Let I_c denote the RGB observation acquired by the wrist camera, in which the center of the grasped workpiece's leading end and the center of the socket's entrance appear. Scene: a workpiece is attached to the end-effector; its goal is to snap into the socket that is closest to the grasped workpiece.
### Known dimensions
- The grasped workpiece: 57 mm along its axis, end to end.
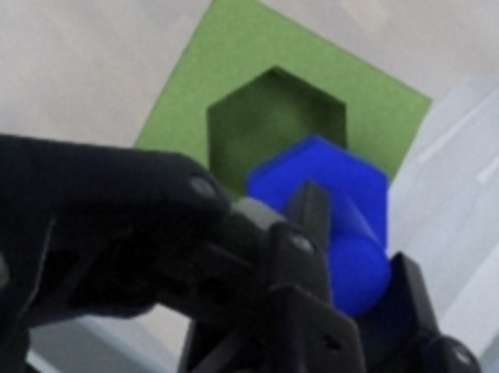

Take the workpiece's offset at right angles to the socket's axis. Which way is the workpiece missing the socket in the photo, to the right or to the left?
It's missing it to the right.
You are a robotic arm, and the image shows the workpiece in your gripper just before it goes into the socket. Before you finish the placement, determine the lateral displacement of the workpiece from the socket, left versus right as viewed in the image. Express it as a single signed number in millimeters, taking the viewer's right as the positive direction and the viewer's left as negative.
+11.3 mm
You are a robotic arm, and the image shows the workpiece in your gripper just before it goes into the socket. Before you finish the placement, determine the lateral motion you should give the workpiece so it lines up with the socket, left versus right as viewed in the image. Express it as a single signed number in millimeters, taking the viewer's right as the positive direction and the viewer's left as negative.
-11.3 mm
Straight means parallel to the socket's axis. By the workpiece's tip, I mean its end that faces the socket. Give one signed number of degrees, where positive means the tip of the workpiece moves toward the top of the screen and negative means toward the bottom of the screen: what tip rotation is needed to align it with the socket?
-7
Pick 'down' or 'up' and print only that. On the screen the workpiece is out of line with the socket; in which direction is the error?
down
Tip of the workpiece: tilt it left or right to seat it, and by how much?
Left by 2°
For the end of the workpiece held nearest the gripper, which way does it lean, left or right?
left
